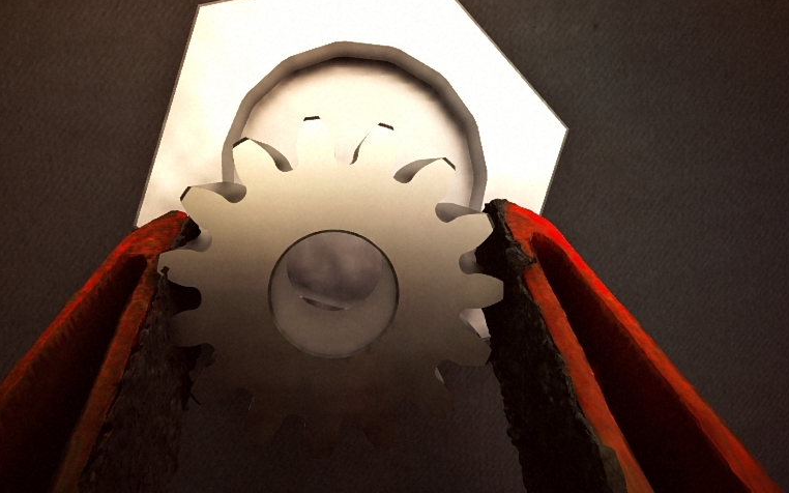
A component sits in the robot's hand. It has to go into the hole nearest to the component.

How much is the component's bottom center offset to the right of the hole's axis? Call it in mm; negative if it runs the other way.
-4
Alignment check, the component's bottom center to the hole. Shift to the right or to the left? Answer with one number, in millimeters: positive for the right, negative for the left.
4
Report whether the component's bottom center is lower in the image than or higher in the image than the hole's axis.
lower
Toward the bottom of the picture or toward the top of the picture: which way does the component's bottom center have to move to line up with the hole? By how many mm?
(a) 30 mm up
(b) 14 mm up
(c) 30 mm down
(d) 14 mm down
b
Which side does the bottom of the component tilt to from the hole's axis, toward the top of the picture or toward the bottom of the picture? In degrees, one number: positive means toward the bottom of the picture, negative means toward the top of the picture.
-3
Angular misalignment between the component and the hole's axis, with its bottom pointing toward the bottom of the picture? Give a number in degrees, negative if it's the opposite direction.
-3
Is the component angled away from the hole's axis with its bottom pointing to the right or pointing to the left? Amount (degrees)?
1 degree left
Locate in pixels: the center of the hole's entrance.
[355, 176]
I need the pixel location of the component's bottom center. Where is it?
[334, 263]
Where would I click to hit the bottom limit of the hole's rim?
[356, 308]
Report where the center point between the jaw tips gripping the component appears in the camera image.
[335, 266]
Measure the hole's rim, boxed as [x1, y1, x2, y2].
[222, 41, 487, 307]
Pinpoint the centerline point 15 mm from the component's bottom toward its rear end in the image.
[334, 279]
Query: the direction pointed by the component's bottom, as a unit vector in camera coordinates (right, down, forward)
[-0.09, -0.12, 0.99]
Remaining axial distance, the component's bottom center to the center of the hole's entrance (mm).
Can't tell exactly from nearly end-on: about 1 to 13 mm. A side view would help.
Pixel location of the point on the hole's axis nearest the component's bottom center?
[356, 175]
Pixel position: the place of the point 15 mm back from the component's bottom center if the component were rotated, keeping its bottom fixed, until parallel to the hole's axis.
[333, 274]
